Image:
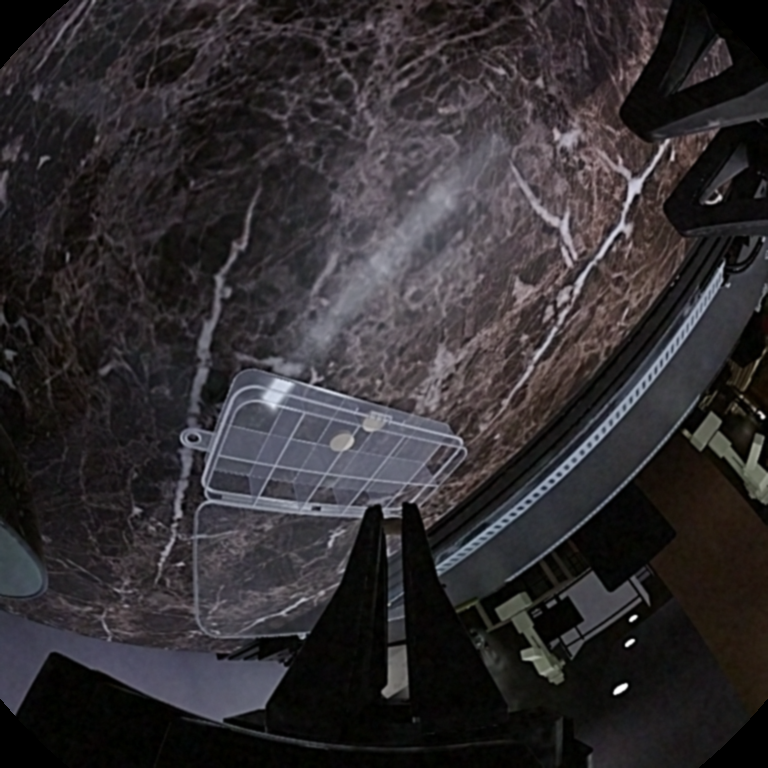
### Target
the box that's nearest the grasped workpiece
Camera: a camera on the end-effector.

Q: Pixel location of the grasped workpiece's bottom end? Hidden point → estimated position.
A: (394, 519)
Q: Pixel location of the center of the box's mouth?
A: (365, 455)
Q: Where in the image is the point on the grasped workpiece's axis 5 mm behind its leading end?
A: (394, 531)
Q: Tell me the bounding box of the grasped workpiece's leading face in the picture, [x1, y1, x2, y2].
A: [378, 513, 409, 525]
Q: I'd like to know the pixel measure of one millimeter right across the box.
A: 2.2
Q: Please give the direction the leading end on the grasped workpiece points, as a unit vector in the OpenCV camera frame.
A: [0.00, -0.68, 0.73]
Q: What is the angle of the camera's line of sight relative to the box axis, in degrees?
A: 52°
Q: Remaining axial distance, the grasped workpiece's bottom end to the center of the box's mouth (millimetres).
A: 35.1 mm
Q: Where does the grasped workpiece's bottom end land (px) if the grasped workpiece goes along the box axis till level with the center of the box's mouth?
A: (364, 455)
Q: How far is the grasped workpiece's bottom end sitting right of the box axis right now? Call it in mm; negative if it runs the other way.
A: -0.4
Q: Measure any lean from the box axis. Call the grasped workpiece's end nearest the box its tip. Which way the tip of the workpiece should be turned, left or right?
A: It should be turned to the left.
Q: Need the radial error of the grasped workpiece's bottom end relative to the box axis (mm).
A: 0.4 mm
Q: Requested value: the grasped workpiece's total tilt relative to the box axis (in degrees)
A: 22°
